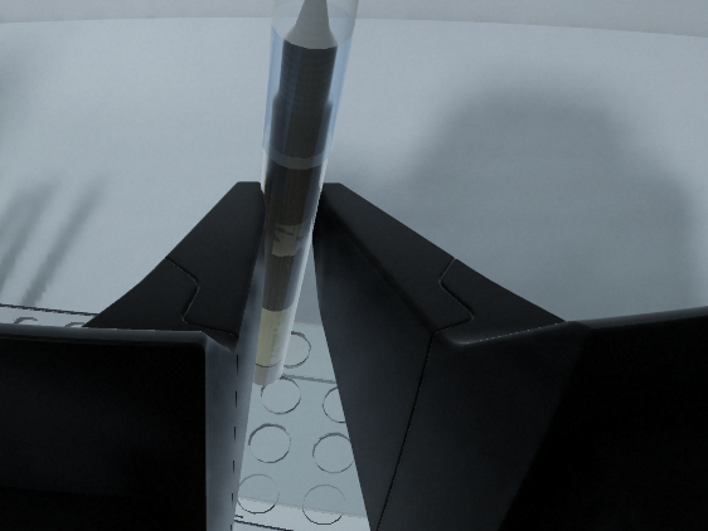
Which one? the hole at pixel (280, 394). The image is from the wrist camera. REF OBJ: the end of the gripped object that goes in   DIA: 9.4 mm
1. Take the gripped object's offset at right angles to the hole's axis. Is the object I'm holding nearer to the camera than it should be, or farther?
It's nearer than it should be.

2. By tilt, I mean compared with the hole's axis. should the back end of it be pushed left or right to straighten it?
left

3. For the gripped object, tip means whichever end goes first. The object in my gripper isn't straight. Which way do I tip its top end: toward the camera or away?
Away from the camera.

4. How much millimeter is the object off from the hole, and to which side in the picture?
3 mm to the left

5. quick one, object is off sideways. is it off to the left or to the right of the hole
to the left

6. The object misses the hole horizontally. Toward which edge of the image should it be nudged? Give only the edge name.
right
